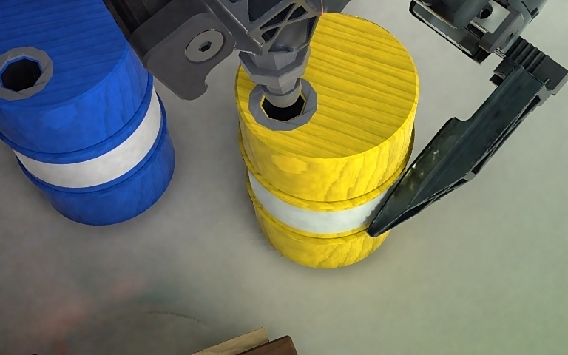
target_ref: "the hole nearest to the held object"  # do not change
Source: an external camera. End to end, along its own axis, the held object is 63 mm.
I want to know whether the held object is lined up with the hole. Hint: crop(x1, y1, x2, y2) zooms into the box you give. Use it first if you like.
crop(220, 10, 370, 160)
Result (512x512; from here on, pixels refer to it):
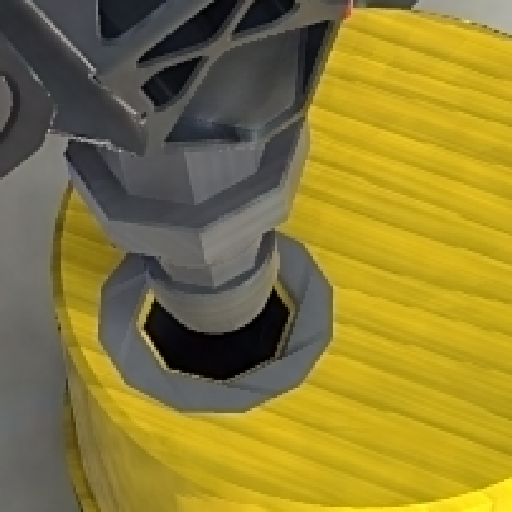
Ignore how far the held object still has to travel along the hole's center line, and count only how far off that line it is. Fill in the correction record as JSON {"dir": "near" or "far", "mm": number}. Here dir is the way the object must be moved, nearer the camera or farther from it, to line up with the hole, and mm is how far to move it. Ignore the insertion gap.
{"dir": "far", "mm": 1.8}
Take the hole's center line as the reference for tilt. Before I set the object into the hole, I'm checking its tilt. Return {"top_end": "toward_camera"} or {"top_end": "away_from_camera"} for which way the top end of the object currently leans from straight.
{"top_end": "toward_camera"}
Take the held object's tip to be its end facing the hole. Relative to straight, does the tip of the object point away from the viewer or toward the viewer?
away
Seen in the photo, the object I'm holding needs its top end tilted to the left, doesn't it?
No
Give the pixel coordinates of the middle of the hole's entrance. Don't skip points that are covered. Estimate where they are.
(215, 314)
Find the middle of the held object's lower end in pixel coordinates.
(218, 290)
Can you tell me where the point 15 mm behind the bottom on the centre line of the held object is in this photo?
(197, 194)
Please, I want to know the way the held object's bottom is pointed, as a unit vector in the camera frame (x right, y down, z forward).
[0.11, 0.45, 0.88]
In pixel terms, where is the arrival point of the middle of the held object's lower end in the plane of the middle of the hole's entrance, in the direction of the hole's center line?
(221, 329)
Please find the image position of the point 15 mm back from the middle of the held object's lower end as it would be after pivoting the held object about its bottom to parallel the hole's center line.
(210, 188)
